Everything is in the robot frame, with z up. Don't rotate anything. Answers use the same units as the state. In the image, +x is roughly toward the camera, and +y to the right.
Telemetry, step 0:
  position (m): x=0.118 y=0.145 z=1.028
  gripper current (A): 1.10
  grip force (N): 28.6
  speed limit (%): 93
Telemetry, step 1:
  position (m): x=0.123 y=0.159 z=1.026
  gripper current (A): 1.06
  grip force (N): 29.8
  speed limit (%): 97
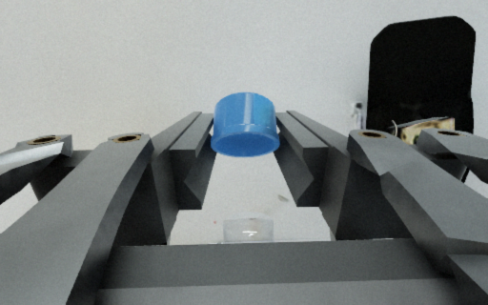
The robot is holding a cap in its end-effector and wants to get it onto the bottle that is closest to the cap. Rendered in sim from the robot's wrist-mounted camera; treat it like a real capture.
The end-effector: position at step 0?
x=0.118 y=0.145 z=1.028
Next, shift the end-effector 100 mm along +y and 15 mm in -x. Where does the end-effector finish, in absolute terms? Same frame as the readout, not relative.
x=0.108 y=0.259 z=1.026
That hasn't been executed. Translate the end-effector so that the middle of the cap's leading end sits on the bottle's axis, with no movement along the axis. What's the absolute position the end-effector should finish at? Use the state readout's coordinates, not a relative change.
x=0.121 y=0.159 z=1.026
